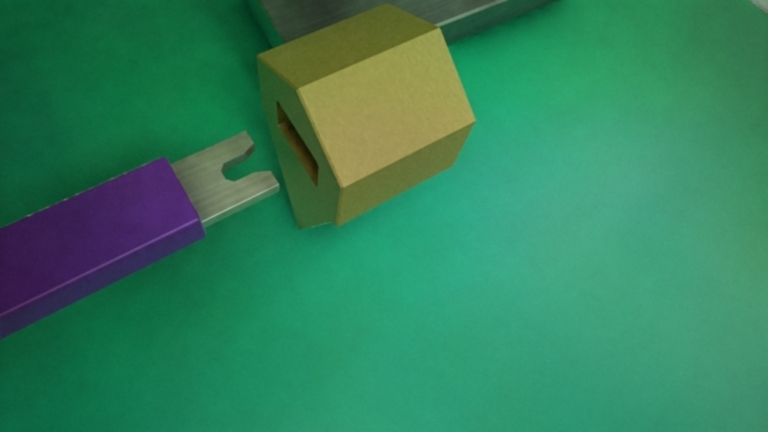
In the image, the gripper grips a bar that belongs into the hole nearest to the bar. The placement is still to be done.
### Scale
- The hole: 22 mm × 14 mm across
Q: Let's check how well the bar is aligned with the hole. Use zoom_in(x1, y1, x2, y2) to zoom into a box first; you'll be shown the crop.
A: zoom_in(0, 12, 420, 432)
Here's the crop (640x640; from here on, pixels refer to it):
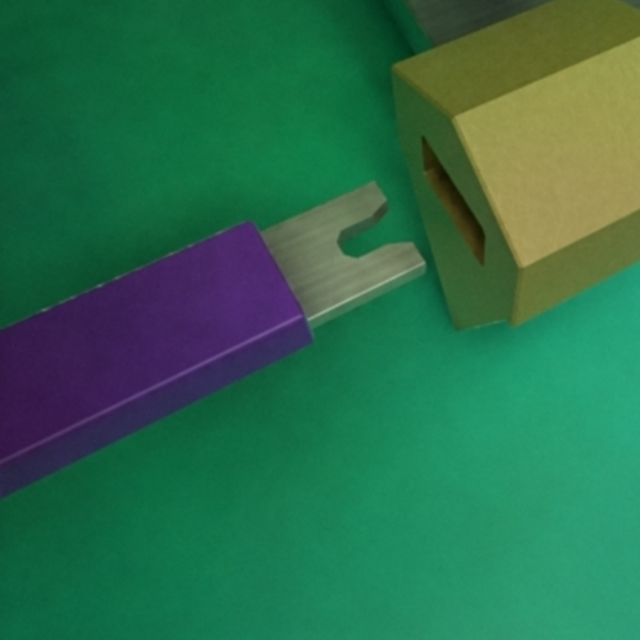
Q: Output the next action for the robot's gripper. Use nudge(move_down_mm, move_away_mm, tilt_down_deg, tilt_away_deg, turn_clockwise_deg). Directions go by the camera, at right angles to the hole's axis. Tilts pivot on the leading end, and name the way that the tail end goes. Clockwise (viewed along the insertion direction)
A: nudge(0.1, 0.3, 0, 1, -1)
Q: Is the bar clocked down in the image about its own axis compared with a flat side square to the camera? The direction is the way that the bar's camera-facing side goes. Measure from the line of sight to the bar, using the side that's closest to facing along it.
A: No
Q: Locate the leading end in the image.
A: (400, 226)
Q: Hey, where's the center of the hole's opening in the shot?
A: (453, 202)
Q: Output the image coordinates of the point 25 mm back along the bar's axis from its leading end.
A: (261, 291)
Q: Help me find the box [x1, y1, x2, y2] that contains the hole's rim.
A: [420, 131, 485, 269]
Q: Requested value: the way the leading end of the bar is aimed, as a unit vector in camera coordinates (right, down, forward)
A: [0.83, -0.45, 0.32]
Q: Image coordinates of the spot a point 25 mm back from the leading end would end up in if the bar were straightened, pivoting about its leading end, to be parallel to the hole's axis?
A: (261, 290)
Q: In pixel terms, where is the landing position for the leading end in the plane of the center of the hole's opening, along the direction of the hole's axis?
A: (453, 201)
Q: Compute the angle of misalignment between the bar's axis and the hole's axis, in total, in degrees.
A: 1°
